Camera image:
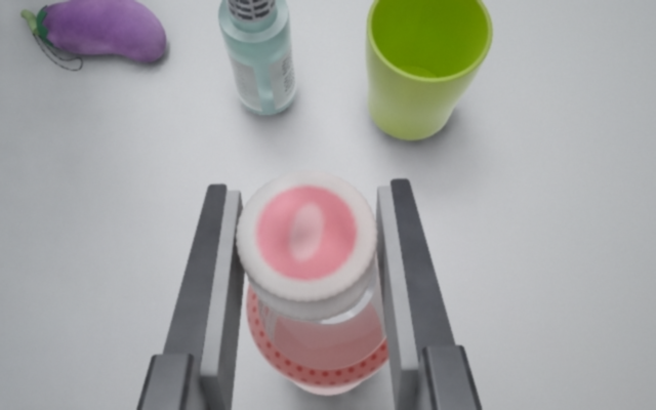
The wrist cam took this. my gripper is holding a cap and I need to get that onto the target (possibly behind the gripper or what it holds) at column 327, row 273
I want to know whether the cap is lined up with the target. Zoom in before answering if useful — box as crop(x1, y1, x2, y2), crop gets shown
crop(200, 80, 490, 370)
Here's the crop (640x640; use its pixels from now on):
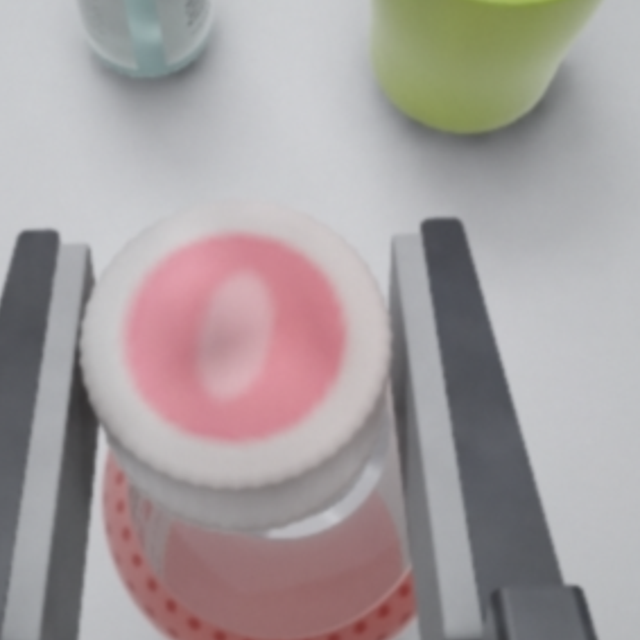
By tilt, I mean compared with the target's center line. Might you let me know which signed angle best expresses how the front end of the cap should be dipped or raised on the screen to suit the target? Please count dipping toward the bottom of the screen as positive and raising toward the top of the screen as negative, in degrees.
-4.2°
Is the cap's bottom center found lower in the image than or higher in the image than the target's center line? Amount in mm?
5 mm lower
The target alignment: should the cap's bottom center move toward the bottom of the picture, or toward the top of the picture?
Up
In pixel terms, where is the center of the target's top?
(280, 426)
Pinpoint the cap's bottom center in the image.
(243, 393)
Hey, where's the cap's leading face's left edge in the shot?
(100, 393)
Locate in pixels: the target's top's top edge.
(280, 320)
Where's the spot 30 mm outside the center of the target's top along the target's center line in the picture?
(281, 372)
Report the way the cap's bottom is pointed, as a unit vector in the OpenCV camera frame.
[0.01, 0.39, 0.92]
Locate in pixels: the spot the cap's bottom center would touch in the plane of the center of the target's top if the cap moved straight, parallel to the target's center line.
(250, 465)
